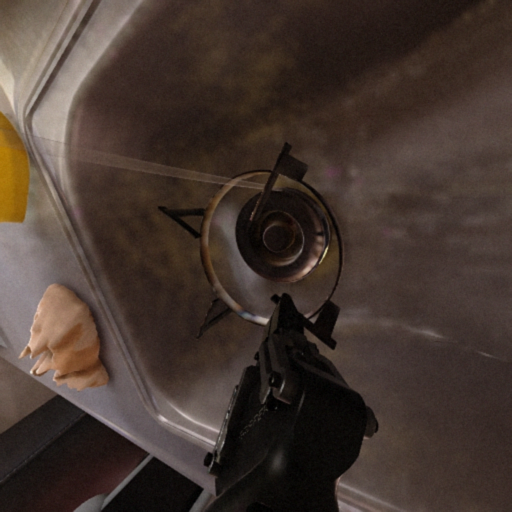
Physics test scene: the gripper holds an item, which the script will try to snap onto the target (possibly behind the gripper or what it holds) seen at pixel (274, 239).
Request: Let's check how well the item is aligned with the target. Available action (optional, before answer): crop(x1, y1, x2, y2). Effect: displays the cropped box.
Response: crop(150, 150, 360, 360)
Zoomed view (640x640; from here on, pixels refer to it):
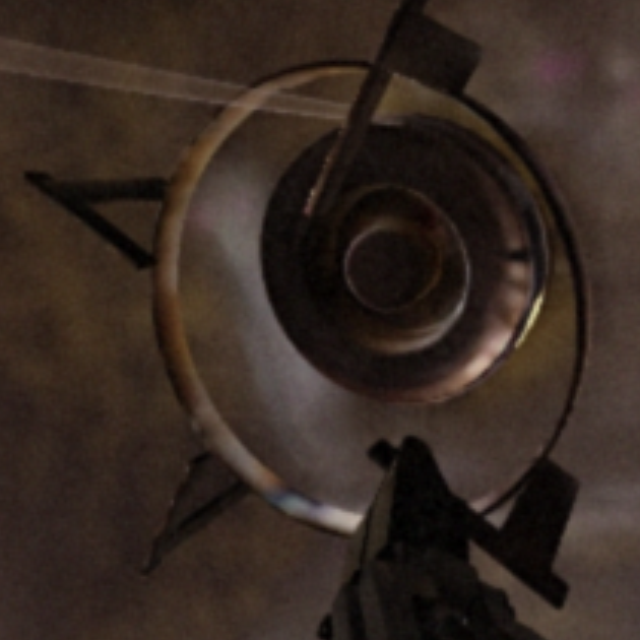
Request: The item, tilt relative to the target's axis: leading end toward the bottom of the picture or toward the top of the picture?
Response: down
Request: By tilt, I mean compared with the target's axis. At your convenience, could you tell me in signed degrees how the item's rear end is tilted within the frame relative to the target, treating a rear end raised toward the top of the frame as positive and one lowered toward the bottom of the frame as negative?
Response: +5°
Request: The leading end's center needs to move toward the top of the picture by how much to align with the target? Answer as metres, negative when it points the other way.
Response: 0.0011
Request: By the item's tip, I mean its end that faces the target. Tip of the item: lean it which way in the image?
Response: Left
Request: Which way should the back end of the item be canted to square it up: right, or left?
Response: It should be canted right.
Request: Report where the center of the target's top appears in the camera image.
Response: (379, 272)
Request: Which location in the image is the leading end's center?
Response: (345, 311)
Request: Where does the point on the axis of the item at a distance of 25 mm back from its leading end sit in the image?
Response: (313, 324)
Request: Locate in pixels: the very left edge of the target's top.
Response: (280, 259)
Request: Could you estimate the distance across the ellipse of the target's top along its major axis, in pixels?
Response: 232 px
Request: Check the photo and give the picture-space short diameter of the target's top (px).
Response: 207 px
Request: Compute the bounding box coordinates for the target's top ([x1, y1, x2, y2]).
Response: [281, 154, 495, 379]
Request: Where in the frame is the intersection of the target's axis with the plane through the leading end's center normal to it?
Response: (325, 305)
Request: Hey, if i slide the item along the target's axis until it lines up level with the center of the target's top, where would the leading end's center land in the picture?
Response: (396, 277)
